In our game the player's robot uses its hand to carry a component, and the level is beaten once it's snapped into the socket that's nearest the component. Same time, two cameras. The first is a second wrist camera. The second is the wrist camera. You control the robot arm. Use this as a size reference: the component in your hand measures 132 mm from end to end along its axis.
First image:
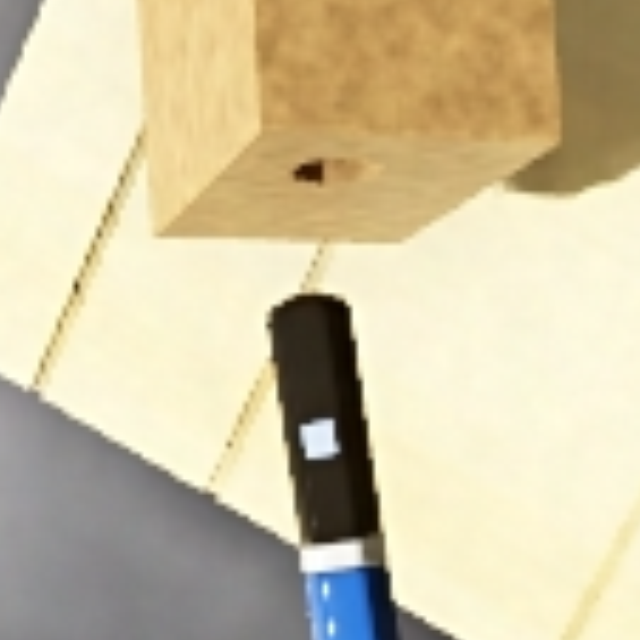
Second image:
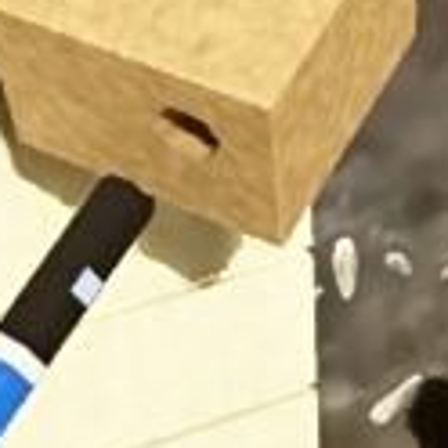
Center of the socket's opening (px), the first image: (336, 171)
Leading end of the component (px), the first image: (305, 294)
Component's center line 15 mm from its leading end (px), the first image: (329, 455)
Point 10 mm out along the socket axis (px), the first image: (343, 277)
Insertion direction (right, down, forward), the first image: [-0.06, -1.00, 0.03]
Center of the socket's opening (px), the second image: (186, 133)
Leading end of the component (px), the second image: (132, 187)
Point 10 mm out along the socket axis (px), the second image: (144, 196)
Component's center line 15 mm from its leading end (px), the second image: (58, 292)
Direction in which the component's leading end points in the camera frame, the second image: [0.56, -0.77, 0.31]
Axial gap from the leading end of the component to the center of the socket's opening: 11.6 mm
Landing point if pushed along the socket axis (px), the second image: (182, 113)
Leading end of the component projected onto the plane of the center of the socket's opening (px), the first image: (297, 170)

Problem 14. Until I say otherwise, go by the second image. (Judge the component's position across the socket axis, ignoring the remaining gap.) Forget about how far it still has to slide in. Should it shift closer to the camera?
No

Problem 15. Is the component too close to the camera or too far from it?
Too close

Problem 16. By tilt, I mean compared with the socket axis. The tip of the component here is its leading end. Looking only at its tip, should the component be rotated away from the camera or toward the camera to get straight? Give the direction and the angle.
Away from the camera, 7.3°

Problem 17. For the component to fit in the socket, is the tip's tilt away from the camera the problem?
No

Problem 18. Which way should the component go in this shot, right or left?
It should go right.

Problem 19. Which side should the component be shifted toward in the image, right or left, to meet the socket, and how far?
Right, 1.7 mm

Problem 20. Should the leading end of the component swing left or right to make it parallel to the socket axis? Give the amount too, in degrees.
0.5° left

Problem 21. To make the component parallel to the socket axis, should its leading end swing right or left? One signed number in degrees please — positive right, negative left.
-0.5
